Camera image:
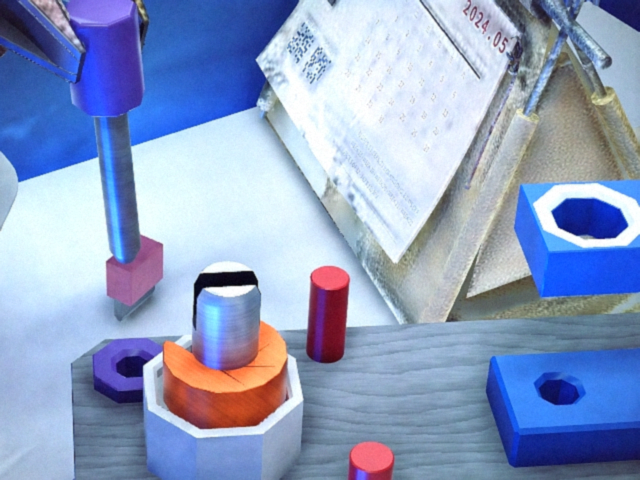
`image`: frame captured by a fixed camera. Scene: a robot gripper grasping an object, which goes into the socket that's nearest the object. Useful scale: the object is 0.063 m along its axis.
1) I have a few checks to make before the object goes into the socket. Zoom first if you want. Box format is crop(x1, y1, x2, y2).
crop(0, 120, 310, 430)
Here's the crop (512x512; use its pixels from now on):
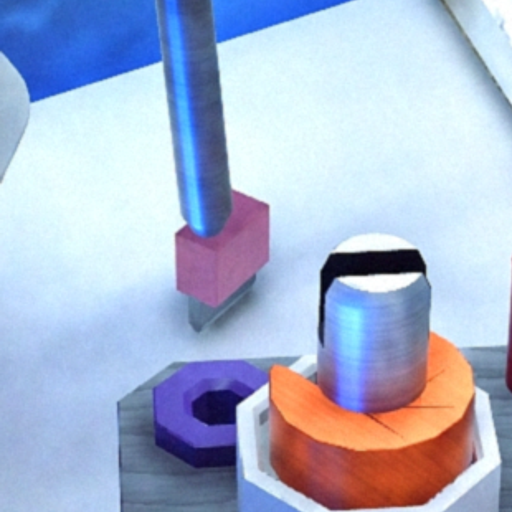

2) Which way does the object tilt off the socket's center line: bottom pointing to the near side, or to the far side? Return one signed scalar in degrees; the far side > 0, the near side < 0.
1

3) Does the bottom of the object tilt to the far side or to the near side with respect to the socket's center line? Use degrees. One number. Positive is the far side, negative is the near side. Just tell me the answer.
1

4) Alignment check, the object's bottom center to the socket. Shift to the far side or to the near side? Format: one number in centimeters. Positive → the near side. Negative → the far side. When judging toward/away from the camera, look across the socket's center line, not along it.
0.24

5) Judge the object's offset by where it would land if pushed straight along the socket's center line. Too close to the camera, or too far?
Too far.

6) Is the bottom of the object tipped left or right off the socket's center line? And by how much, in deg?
4 deg right

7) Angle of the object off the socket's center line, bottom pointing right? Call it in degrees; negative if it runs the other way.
4
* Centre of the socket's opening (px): [219, 401]
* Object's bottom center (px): [208, 229]
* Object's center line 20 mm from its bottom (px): [195, 107]
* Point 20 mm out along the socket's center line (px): [216, 287]

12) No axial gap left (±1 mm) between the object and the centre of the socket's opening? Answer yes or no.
No
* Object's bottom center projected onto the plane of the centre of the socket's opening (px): [212, 390]
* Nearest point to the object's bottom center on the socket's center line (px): [215, 240]
